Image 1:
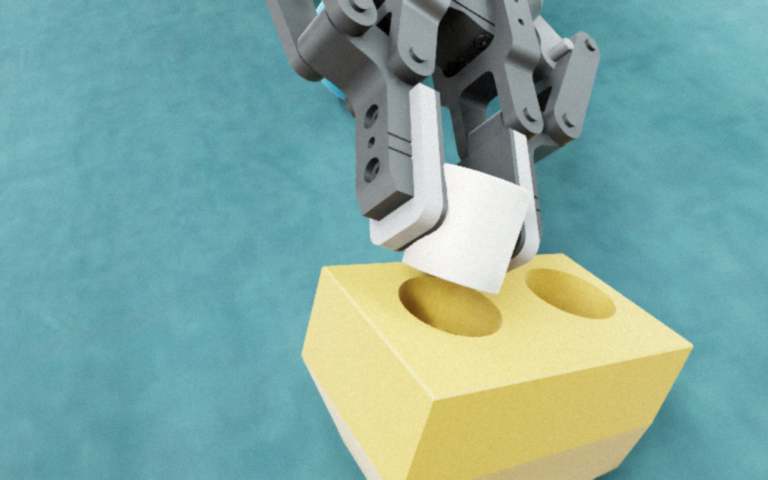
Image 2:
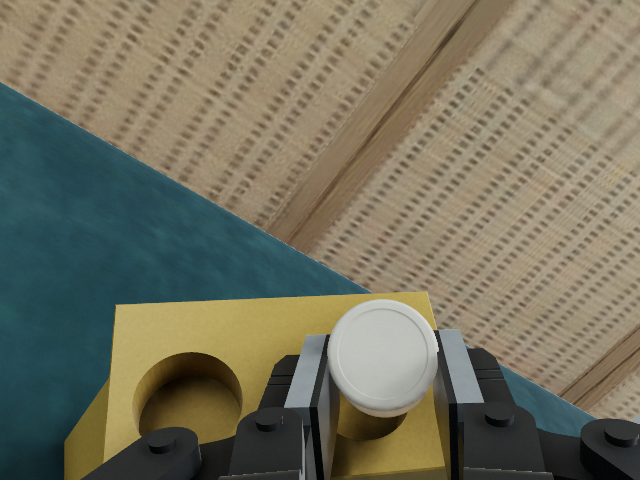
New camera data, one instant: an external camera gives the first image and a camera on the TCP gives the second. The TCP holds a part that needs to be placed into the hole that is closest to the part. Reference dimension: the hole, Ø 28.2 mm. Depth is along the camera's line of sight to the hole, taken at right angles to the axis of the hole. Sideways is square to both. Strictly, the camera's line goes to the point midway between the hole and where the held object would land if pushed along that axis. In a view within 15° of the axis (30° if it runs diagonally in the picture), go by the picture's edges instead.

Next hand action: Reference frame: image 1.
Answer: Swing the part's tail end 22 deg toward the camera, pivoting on its leading end. Move the part 2.4 mm right and 4.5 mm away from the camera. Then guide it straight in.
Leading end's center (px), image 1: [449, 277]
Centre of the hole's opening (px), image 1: [450, 304]
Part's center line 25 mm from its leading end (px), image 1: [481, 182]
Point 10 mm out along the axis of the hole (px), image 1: [461, 271]
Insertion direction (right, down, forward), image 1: [-0.24, 0.88, 0.41]
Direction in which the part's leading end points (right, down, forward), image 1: [-0.32, 0.95, 0.04]
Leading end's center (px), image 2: [383, 368]
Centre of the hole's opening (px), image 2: [360, 389]
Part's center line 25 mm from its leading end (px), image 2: [382, 353]
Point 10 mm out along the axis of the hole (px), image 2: [367, 373]
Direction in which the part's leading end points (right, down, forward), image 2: [0.11, 0.33, 0.94]
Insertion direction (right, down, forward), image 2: [-0.13, 0.60, 0.79]
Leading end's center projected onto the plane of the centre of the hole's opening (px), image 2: [376, 382]
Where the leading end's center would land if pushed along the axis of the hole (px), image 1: [438, 309]
